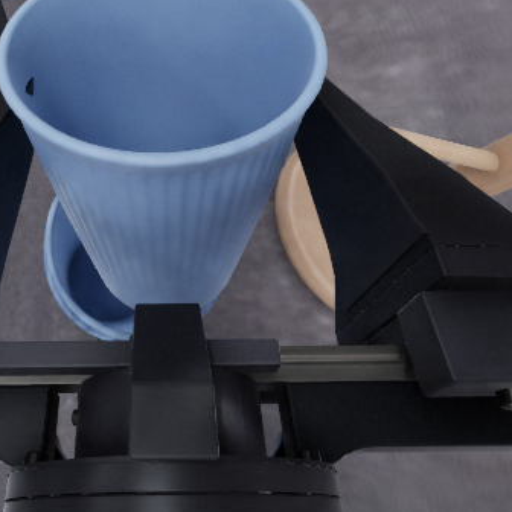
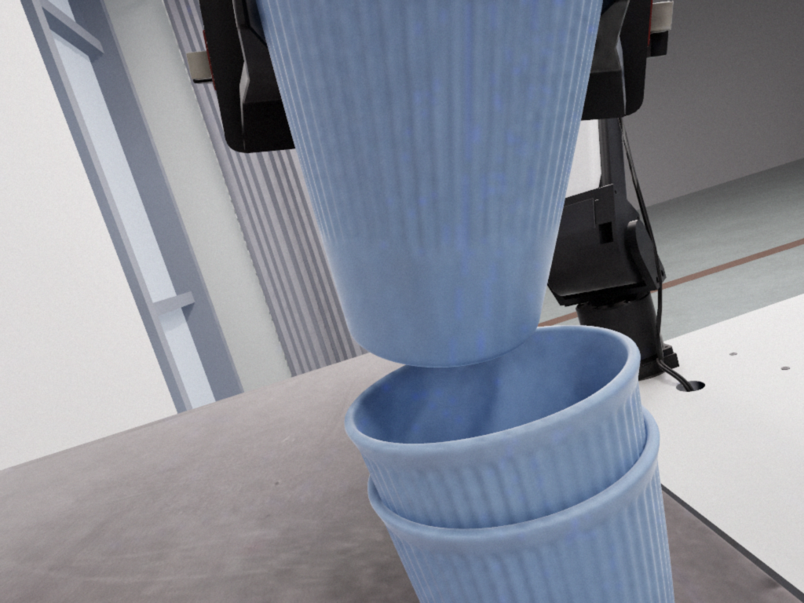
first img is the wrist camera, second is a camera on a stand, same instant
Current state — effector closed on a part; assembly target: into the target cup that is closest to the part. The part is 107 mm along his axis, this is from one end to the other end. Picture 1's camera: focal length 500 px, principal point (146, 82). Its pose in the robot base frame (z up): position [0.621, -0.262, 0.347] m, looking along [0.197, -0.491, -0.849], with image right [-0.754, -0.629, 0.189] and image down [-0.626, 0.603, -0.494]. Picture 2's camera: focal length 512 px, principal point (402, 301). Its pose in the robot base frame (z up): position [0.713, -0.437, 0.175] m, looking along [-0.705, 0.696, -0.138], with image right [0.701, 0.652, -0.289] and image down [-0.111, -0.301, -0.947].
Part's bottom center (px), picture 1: (165, 246)
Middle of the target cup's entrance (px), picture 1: (141, 235)
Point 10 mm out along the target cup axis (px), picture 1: (145, 229)
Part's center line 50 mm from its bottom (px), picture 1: (163, 170)
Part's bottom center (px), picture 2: (442, 317)
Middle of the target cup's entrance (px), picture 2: (482, 374)
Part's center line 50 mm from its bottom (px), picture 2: (434, 143)
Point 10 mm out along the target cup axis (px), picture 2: (472, 341)
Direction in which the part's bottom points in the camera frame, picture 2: [0.07, 0.90, 0.44]
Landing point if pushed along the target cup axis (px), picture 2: (458, 372)
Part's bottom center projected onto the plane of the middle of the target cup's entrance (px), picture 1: (156, 255)
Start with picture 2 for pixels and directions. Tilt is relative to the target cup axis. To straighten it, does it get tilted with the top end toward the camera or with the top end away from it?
Top away
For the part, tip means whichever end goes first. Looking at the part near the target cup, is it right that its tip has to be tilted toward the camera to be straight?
Yes
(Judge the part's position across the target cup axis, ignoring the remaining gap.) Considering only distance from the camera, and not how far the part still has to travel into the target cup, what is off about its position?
It is too far from the camera
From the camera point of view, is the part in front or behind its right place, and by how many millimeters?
Behind, 8.3 mm
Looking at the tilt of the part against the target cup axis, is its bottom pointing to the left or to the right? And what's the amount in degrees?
Left, 12.6°
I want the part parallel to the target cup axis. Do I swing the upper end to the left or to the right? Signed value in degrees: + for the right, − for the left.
-12.6
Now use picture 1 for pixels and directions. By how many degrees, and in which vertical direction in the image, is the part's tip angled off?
16.9° down
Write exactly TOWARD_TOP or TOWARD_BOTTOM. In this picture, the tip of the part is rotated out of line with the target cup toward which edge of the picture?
TOWARD_BOTTOM
